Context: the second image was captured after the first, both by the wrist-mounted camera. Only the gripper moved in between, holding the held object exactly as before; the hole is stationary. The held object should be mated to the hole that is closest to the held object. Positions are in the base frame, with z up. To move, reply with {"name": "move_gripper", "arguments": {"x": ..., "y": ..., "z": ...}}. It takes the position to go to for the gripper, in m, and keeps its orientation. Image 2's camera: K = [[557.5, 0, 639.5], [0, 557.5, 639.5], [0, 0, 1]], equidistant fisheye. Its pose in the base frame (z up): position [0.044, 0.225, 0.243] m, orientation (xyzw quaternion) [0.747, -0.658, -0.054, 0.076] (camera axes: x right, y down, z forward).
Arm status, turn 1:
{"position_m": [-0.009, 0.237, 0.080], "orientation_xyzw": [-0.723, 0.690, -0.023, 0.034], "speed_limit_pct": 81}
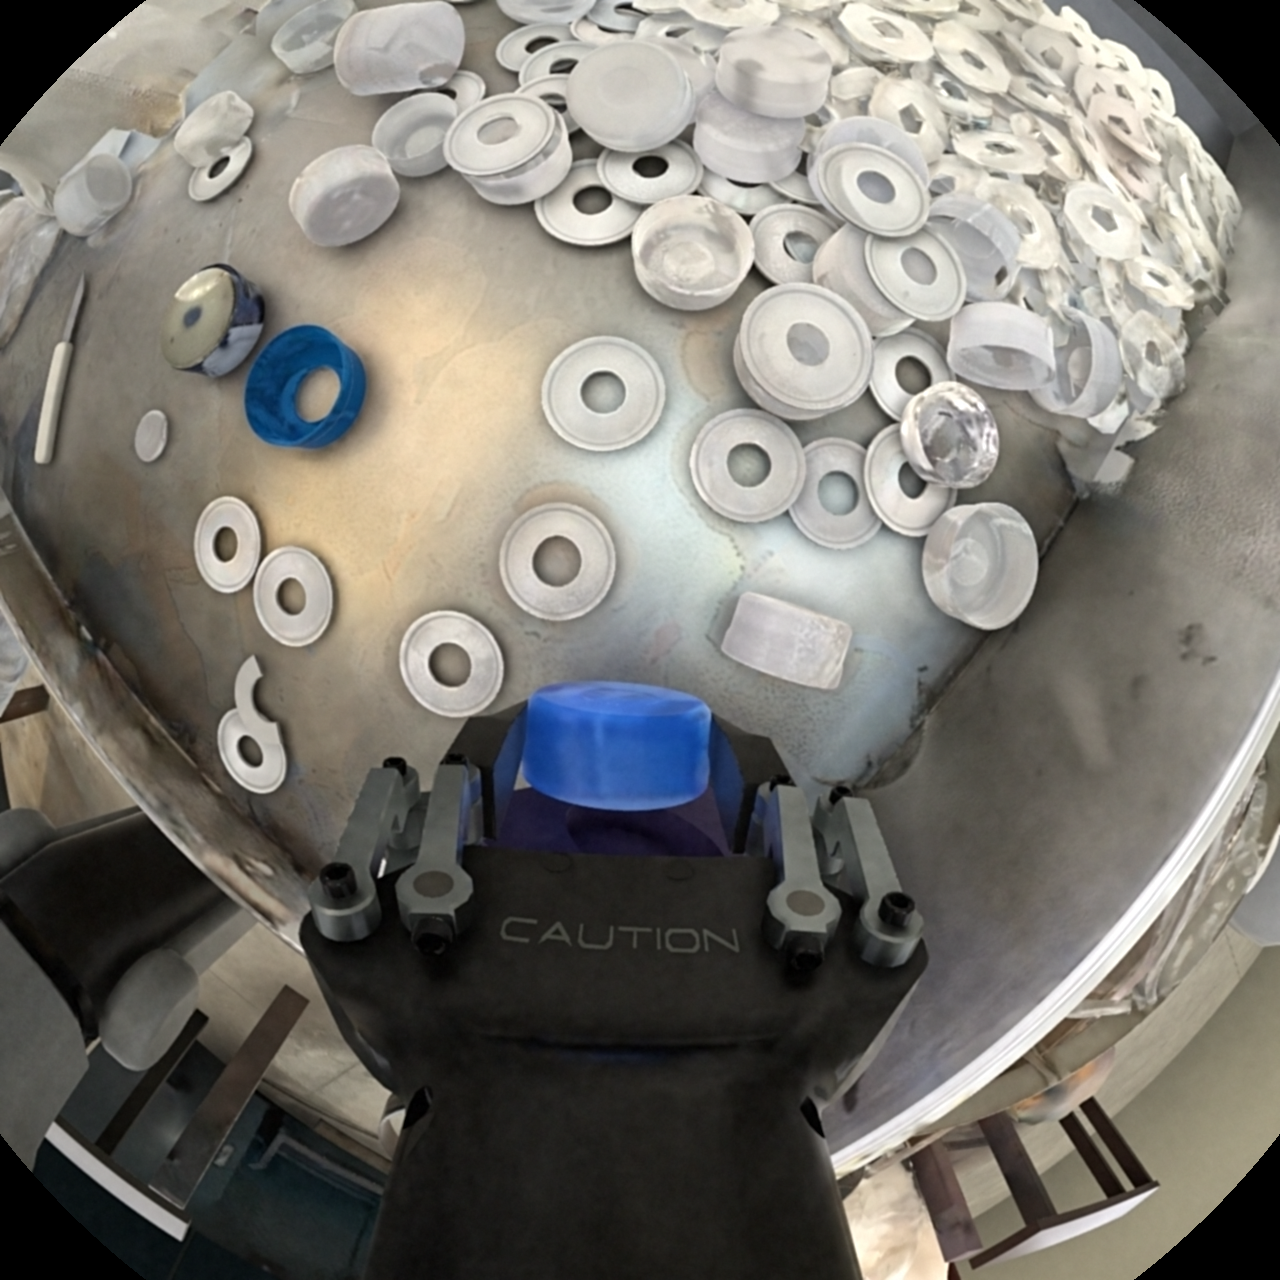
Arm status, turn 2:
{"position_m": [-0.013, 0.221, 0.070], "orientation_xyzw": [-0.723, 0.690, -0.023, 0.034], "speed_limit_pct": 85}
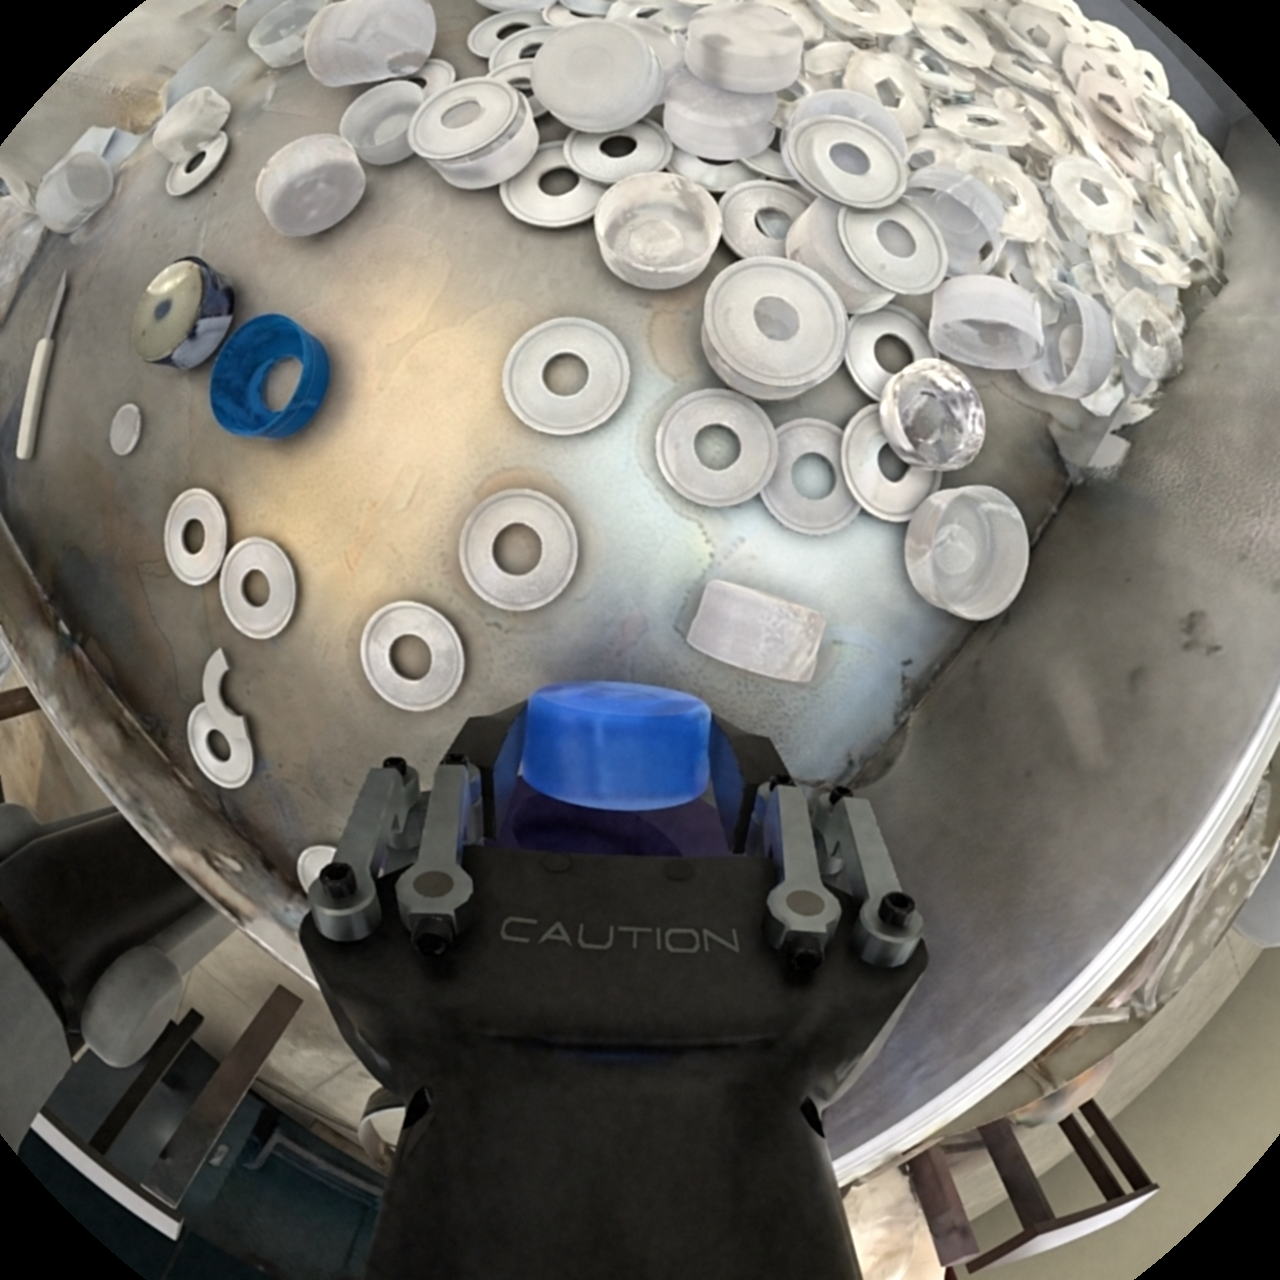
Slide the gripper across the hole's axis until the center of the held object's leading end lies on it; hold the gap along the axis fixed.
{"name": "move_gripper", "arguments": {"x": -0.014, "y": 0.217, "z": 0.073}}

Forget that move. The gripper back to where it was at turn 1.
{"name": "move_gripper", "arguments": {"x": -0.009, "y": 0.237, "z": 0.080}}
